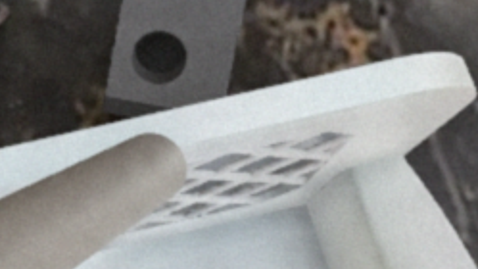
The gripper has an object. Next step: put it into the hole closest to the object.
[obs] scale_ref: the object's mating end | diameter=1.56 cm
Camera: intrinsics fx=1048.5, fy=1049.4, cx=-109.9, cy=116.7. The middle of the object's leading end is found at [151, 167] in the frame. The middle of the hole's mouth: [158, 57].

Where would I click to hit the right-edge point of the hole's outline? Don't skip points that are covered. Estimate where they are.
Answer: [186, 59]
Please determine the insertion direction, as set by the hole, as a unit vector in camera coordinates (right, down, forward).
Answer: [0.27, -0.23, 0.94]
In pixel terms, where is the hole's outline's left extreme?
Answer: [131, 56]
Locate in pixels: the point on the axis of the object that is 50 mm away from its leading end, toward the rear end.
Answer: [76, 212]
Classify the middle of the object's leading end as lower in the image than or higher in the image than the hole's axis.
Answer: Lower
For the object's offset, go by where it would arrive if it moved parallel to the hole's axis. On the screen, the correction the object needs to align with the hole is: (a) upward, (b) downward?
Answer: (a) upward
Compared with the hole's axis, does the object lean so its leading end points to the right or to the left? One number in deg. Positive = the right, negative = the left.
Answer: 13.2
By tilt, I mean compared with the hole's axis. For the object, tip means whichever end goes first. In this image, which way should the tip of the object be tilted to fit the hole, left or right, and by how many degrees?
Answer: Left, 13.2 degrees
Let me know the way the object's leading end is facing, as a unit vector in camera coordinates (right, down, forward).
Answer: [0.48, -0.12, 0.87]
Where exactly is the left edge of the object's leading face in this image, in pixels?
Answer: [116, 163]
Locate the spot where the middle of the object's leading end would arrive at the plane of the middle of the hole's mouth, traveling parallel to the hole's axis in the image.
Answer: [165, 67]
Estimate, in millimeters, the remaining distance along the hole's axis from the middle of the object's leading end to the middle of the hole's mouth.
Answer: Unclear from nearly end-on: probably 111 to 148 mm. A look from the side would help.
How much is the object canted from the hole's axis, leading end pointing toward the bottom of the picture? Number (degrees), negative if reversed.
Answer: 5.2
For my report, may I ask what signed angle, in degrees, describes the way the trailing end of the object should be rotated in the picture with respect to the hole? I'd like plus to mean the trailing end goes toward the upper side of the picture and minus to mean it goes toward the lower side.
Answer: -5.2°
